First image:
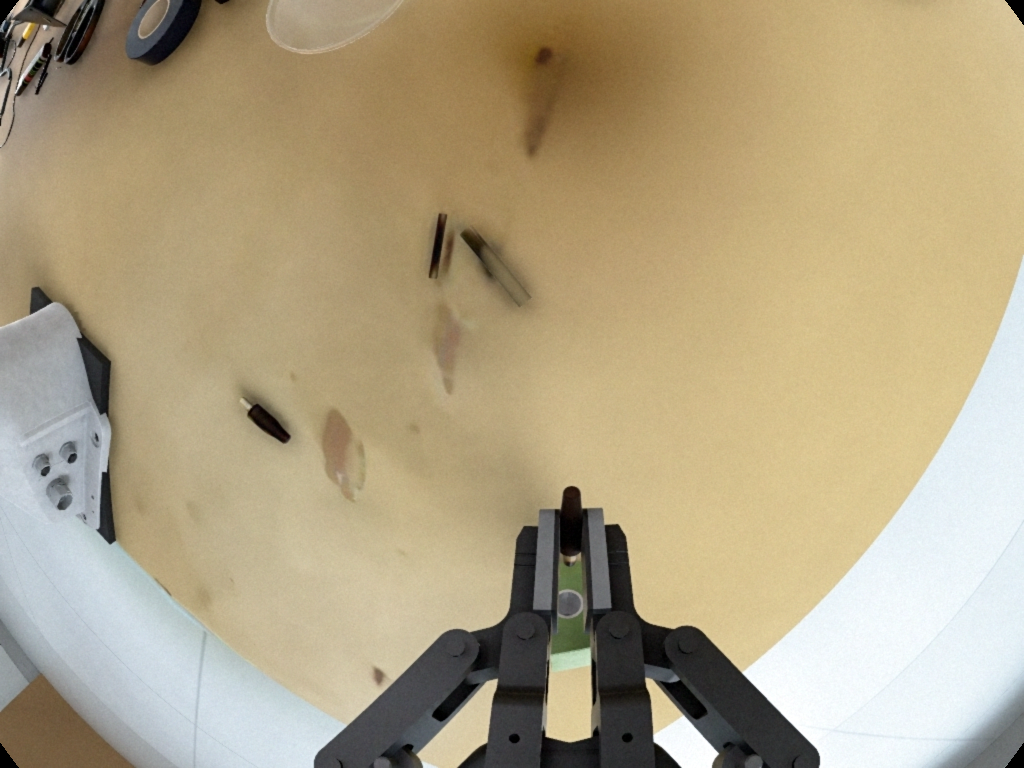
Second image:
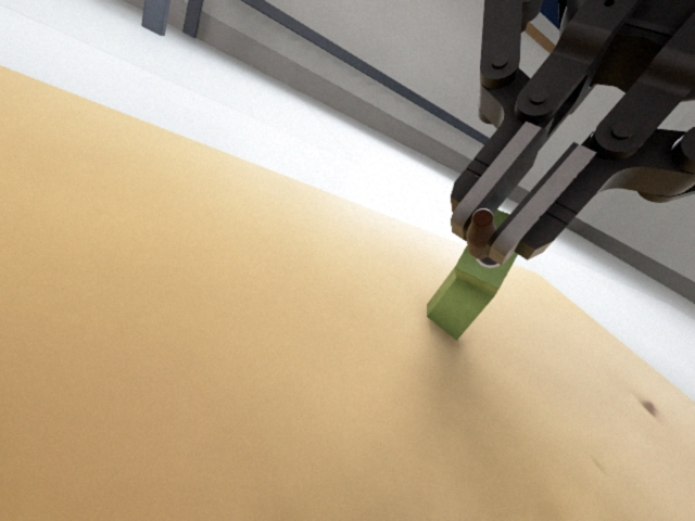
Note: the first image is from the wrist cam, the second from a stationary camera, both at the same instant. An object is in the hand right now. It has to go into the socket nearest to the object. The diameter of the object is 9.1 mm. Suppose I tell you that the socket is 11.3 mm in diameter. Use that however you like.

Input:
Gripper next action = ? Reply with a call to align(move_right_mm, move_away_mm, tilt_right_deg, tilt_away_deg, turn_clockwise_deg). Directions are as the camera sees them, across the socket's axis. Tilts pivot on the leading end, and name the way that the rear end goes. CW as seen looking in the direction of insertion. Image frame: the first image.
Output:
align(-0.3, -7.9, 0, -1, 0)
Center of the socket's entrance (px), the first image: (567, 603)
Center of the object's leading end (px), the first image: (569, 561)
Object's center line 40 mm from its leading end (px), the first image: (571, 498)
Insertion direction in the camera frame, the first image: [0.09, 0.79, 0.61]
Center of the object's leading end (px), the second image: (479, 253)
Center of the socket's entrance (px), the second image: (490, 253)
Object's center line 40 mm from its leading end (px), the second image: (482, 221)
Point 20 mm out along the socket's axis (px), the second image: (493, 241)
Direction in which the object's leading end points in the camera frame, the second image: [0.37, 0.21, 0.91]
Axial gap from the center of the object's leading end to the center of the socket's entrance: 24.1 mm
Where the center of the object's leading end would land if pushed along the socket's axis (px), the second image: (478, 265)
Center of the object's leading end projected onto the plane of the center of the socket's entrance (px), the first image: (568, 587)

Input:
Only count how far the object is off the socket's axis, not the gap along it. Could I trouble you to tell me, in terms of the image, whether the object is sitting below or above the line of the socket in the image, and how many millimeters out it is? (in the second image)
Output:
Below, 5.4 mm

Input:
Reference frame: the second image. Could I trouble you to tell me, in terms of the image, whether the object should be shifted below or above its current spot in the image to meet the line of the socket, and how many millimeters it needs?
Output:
Above, 5.4 mm
